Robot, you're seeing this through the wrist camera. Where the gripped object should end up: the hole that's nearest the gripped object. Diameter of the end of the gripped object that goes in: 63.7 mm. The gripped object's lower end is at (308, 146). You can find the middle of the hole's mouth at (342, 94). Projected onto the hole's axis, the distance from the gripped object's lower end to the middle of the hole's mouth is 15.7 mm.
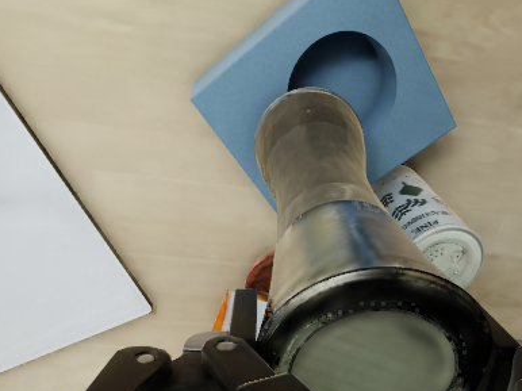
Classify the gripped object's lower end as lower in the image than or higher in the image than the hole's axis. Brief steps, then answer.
Leading end at (308, 146), hole at (342, 94)
Gap along the axis ≈ 15.7 mm
Pushed straight in, it lands at (304, 138)
Its miss has a component of 43.2 px toward the bottom of the picture
Scale that way ≈ 1.79 px/mm
Offset = 43.2 / 1.79 = 24.1 mm
Answer: Lower
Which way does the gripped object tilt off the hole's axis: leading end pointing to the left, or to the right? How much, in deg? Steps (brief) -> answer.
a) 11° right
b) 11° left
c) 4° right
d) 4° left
Leading end at (308, 146)
50 mm back along its center line: (316, 178)
If it were straight, that would be at (323, 176)
The difference has a component of 7.0 px to the left
At about 2.0 px/mm, that's 7.0 / 2.0 = 3.5 mm
Its tail end leans asin(3.5 / 50) = 4° that way, so its leading end points to the right
Answer: c
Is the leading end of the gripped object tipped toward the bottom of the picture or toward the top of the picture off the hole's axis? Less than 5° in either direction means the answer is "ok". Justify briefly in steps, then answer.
Leading end at (308, 146)
50 mm back along its center line: (316, 178)
If it were straight, that would be at (323, 176)
The difference has a component of 2.3 px toward the bottom of the picture
At about 1.98 px/mm, that's 2.3 / 1.98 = 1.2 mm
Its tail end leans asin(1.2 / 50) = 1° that way, so its leading end points toward the top of the picture
Answer: ok
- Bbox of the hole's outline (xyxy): [287, 30, 396, 151]
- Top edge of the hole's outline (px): (348, 30)
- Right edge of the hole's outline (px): (396, 94)
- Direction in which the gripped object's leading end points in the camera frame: [0.01, -0.60, 0.80]
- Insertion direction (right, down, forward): [-0.06, -0.58, 0.81]
